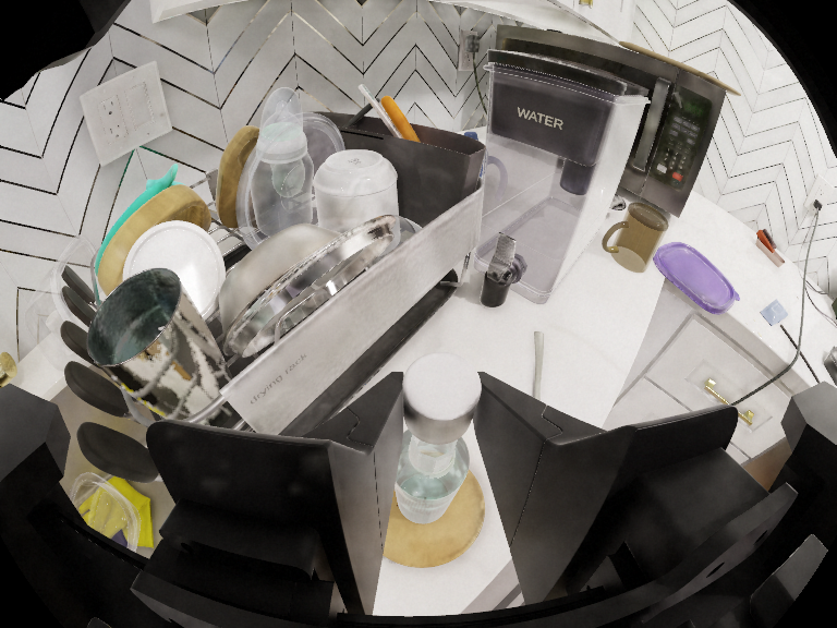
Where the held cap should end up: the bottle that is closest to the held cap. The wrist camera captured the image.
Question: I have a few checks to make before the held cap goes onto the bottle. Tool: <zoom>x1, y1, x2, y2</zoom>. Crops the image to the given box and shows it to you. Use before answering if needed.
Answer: <zoom>380, 360, 500, 480</zoom>
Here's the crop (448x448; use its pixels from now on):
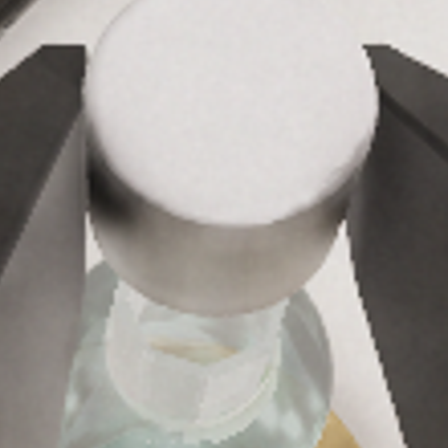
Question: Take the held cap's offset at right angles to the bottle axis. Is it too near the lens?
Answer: No
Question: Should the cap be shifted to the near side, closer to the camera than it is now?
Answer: Yes
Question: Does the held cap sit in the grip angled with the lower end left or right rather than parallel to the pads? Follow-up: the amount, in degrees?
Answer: right, 1°
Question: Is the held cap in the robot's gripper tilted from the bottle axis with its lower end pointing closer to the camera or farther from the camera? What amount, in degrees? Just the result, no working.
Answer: farther, 1°
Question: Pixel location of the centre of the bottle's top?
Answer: (202, 296)
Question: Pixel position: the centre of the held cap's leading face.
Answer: (215, 199)
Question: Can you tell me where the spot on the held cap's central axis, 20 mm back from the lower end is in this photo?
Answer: (231, 93)
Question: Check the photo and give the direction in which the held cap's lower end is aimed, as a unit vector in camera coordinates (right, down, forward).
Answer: [-0.01, 0.66, 0.75]
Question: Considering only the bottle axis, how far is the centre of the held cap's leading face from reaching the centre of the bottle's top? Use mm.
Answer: 17 mm
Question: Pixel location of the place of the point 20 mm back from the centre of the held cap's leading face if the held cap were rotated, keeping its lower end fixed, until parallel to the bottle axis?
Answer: (233, 88)
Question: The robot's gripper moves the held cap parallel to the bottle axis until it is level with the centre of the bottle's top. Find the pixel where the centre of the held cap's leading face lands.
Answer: (202, 268)
